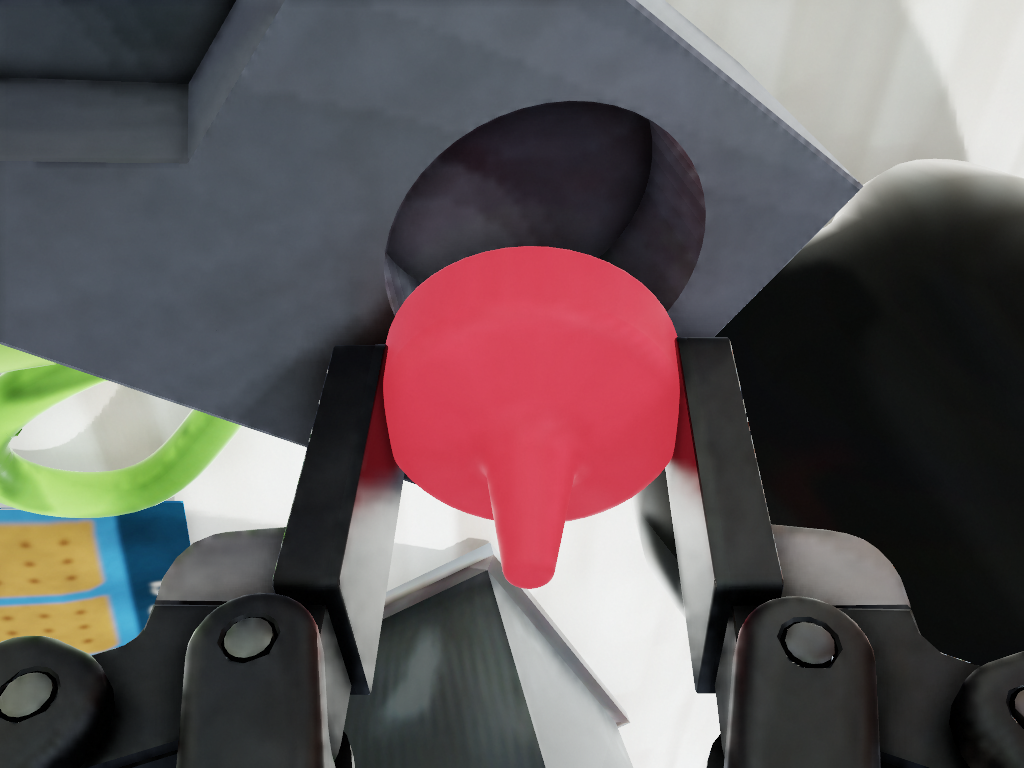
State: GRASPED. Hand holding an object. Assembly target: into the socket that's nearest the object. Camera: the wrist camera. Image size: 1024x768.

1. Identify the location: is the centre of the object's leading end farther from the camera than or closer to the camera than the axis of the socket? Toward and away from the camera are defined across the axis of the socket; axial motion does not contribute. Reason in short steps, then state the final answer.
Leading end at (531, 367), socket at (549, 257)
Gap along the axis ≈ 6.4 mm
Pushed straight in, it lands at (520, 337)
Its miss has a component of 61.2 px farther from the camera
Scale that way ≈ 5.69 px/mm
Offset = 61.2 / 5.69 = 10.8 mm
So: Farther
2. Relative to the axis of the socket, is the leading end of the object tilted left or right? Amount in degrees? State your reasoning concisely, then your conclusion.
Leading end at (531, 367)
30 mm back along its center line: (529, 546)
If it were straight, that would be at (600, 538)
The difference has a component of 67.7 px left
At about 8.94 px/mm, that's 67.7 / 8.94 = 7.6 mm
Its rear end leans asin(7.6 / 30) = 15° that way, so its leading end points right
So: 15 degrees right
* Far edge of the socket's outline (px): (593, 366)
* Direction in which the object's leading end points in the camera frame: [0.03, -0.68, 0.73]
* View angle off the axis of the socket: 38 degrees
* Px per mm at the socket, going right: 7.7
